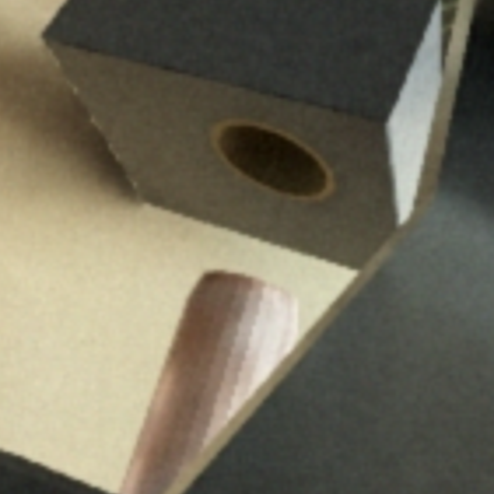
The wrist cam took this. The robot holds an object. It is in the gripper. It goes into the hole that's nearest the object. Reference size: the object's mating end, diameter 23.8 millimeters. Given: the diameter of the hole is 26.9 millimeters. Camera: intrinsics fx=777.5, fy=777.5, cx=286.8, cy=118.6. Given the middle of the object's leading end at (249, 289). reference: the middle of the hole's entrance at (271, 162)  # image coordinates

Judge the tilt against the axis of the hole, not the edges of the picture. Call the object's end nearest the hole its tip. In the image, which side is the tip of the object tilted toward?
Left
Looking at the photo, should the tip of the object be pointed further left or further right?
It should be pointed further right.
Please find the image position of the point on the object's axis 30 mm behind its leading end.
(204, 441)
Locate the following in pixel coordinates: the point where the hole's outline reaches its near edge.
(282, 136)
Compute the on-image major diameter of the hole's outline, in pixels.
119 px
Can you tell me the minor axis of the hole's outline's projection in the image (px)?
52 px
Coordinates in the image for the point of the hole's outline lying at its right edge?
(326, 188)
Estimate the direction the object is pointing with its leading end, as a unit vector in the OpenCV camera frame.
[0.25, -0.85, 0.47]
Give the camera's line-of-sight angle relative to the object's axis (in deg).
75 degrees
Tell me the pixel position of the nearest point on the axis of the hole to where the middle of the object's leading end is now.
(216, 274)
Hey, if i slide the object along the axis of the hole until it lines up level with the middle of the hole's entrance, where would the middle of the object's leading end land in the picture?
(302, 175)
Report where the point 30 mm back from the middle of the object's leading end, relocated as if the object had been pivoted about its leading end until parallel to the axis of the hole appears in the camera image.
(183, 432)
